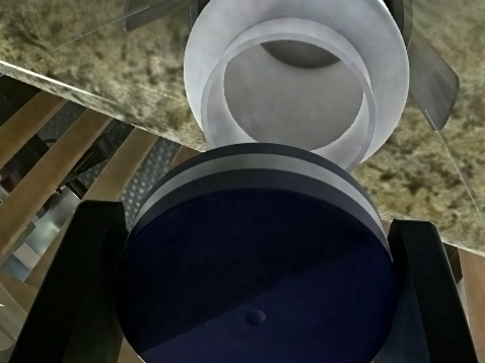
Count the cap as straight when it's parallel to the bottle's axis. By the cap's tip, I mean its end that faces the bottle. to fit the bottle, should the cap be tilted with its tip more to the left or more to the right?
right
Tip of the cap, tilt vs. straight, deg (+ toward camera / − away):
-7.1°
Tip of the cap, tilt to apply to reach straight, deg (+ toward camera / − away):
7.1°
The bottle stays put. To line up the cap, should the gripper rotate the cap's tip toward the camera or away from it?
Rotate the tip 7.1° toward the camera.
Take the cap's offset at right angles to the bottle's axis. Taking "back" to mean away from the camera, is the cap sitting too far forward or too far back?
too far back
